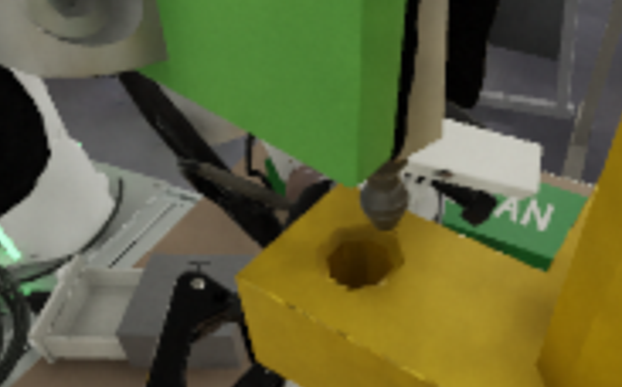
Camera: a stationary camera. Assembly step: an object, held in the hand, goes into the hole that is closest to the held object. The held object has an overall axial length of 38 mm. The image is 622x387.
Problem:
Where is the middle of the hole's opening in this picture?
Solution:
(359, 255)
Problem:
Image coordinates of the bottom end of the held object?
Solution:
(385, 223)
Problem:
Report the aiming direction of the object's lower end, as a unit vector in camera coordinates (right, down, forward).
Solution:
[-0.05, 0.76, 0.65]
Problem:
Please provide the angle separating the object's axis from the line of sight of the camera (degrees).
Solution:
47.8°
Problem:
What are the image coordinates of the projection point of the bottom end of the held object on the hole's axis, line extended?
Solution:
(359, 249)
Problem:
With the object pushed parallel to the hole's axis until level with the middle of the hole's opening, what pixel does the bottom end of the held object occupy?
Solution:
(385, 229)
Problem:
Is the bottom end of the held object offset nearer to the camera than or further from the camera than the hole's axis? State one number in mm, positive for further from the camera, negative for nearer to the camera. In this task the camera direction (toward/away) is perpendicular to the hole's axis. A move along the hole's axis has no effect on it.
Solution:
5
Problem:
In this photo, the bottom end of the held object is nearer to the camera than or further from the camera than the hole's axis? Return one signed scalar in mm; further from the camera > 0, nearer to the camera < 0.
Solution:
5
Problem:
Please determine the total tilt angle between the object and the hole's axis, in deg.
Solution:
4.0°
